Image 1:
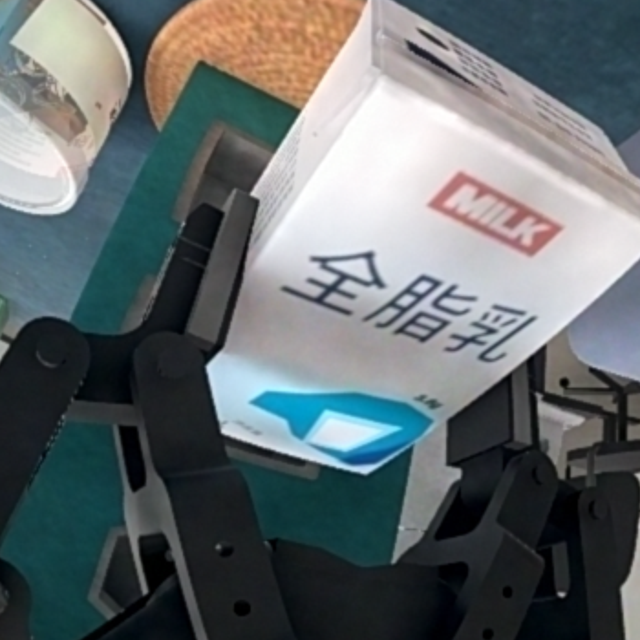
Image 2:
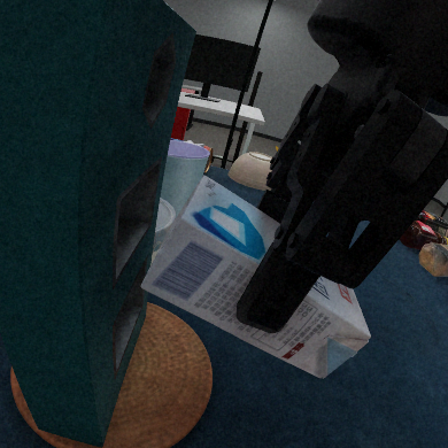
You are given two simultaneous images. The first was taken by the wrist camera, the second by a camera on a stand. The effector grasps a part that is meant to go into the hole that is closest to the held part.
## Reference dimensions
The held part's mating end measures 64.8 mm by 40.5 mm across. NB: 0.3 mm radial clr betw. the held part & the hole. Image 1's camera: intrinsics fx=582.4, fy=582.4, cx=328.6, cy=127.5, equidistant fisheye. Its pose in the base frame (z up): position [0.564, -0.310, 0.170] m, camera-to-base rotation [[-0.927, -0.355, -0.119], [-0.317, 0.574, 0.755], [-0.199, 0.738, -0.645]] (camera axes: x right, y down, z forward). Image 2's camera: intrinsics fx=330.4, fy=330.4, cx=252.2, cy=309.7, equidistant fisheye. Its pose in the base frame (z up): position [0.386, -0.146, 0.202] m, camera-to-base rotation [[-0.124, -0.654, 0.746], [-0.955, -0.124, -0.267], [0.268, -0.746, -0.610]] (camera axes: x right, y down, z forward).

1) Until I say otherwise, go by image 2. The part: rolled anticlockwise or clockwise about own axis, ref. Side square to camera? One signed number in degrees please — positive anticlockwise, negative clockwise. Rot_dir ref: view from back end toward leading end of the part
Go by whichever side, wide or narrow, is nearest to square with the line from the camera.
26.5

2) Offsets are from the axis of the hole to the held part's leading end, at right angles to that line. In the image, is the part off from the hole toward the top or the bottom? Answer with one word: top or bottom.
bottom

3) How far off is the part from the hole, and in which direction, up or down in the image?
1 mm down

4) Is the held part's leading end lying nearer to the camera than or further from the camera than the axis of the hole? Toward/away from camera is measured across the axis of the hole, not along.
Nearer

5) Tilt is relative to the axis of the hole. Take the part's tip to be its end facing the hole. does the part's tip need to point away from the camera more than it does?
yes

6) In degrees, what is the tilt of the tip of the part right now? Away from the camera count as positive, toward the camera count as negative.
-8.4°

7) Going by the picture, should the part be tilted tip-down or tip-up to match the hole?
tip-down

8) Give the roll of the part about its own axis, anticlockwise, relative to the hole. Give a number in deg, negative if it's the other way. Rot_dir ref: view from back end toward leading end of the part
-0.1

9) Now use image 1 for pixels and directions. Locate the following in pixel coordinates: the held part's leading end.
(273, 389)

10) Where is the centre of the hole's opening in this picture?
(229, 381)

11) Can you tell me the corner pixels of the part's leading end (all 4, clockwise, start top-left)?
(187, 297), (368, 368), (367, 478), (153, 409)

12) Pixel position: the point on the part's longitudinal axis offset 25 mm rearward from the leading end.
(315, 346)

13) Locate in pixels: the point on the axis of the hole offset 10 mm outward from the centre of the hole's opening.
(238, 376)

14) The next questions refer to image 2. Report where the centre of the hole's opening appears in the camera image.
(138, 214)

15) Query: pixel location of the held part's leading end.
(174, 223)

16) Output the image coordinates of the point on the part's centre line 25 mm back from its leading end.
(216, 248)

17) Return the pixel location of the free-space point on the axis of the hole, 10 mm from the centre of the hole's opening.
(156, 217)

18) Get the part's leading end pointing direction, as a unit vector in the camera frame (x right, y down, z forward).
[-0.82, -0.45, -0.35]

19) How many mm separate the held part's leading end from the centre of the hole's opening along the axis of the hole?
21 mm

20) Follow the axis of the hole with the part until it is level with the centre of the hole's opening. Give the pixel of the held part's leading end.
(134, 215)

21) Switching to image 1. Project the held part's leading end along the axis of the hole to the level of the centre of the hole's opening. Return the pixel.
(250, 398)
